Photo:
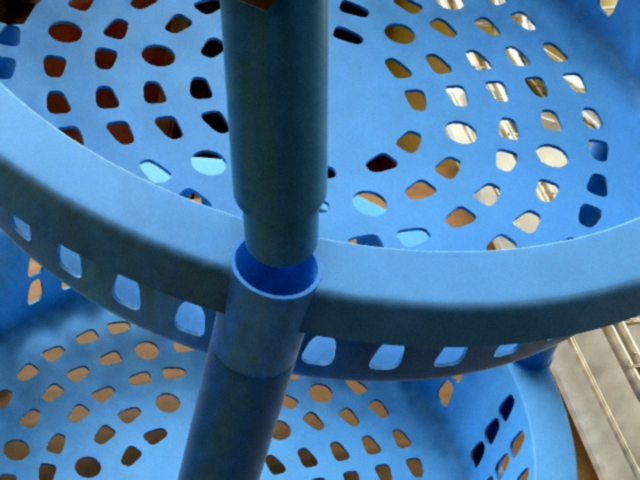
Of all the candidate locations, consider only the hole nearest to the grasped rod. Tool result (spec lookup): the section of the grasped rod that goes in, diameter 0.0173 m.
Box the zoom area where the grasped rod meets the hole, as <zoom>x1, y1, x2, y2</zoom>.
<zoom>130, 0, 420, 290</zoom>
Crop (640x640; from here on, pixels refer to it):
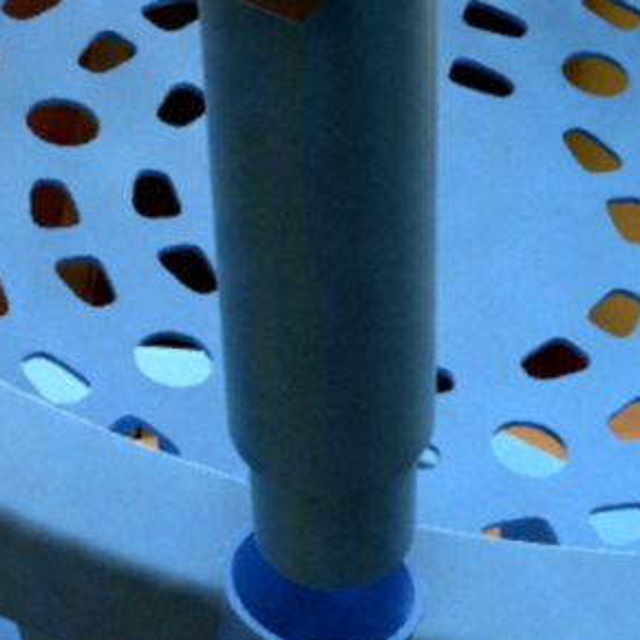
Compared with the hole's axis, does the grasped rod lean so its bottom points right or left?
right
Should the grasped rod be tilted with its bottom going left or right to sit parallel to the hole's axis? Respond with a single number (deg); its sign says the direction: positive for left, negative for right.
10.4
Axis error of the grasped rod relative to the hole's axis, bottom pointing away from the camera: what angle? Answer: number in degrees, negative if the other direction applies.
8.1
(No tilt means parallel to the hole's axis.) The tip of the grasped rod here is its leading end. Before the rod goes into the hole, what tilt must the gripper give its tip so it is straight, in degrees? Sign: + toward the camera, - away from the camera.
+8.1°
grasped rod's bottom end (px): (334, 529)
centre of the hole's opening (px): (323, 582)
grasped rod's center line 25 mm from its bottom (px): (330, 373)
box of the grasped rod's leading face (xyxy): [253, 466, 416, 593]
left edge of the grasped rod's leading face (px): (255, 516)
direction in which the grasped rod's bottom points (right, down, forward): [0.00, 0.62, 0.78]
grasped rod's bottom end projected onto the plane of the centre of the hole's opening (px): (321, 579)
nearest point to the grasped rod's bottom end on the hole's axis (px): (337, 531)
